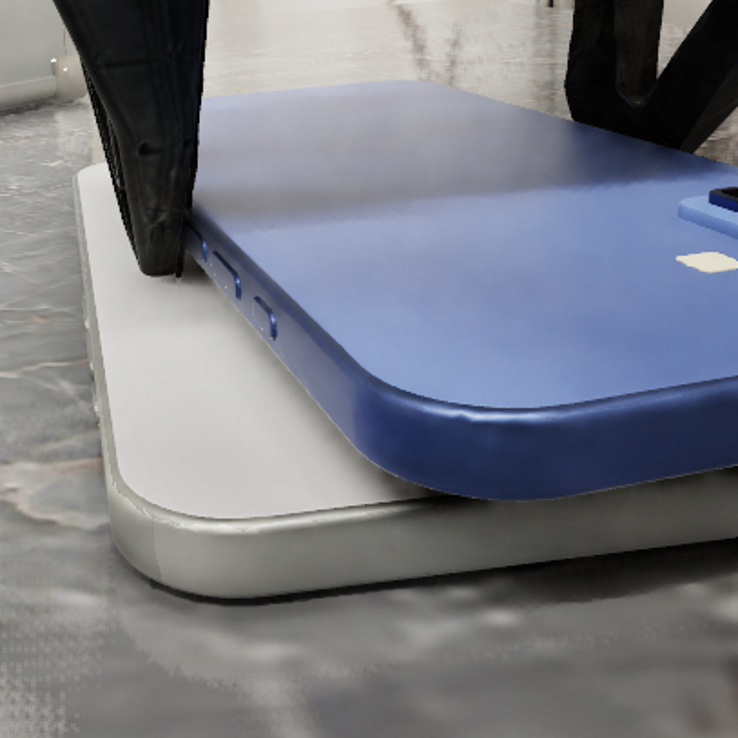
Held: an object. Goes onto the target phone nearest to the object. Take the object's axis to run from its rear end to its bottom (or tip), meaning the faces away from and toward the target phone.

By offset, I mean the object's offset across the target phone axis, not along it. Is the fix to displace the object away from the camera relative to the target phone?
Yes
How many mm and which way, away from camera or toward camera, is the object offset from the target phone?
5.0 mm toward the camera.
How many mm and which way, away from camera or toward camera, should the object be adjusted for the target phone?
5.0 mm away from the camera.
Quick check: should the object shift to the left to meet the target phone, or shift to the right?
It should shift to the left.
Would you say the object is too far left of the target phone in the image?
No
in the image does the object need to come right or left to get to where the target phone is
left
